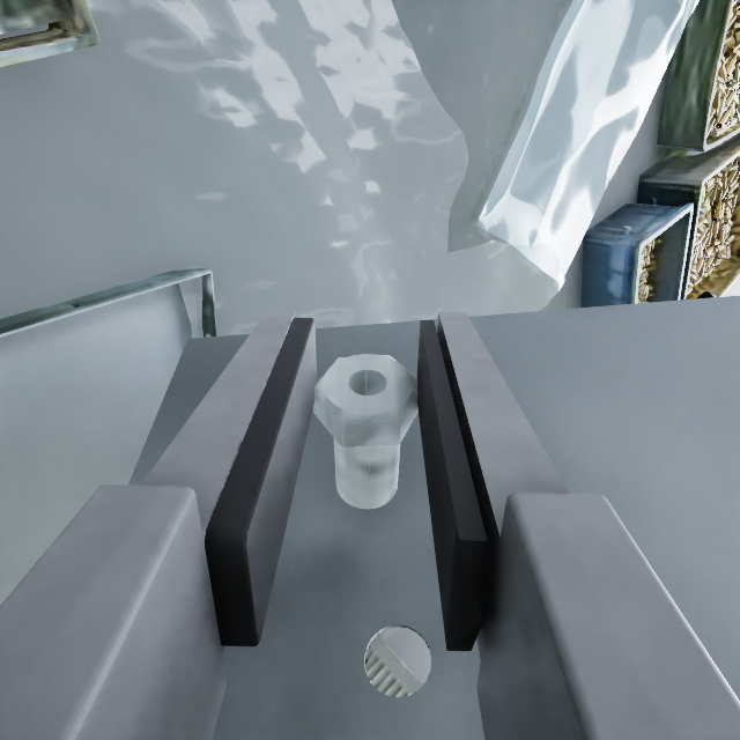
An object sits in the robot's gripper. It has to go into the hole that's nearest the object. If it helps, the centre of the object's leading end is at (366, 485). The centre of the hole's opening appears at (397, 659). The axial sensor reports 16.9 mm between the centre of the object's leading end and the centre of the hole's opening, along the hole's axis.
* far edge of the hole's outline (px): (390, 625)
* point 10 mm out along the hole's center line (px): (392, 636)

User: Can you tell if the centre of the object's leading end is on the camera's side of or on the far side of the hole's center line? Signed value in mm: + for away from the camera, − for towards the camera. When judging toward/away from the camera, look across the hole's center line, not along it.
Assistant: 23.7

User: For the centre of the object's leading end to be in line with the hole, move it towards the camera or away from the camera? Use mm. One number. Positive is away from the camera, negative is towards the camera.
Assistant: -23.7
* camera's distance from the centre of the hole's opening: 10.3 cm
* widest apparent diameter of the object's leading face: 61 px
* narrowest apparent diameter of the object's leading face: 50 px
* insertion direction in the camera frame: [0.11, 0.73, 0.68]
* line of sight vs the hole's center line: 19 deg
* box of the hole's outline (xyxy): [364, 624, 431, 697]
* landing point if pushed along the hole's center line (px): (376, 534)

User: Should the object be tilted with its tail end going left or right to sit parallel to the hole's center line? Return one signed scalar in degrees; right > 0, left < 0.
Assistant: -7

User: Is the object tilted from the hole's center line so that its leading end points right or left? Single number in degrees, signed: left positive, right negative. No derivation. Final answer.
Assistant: 7
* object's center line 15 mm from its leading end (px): (367, 428)
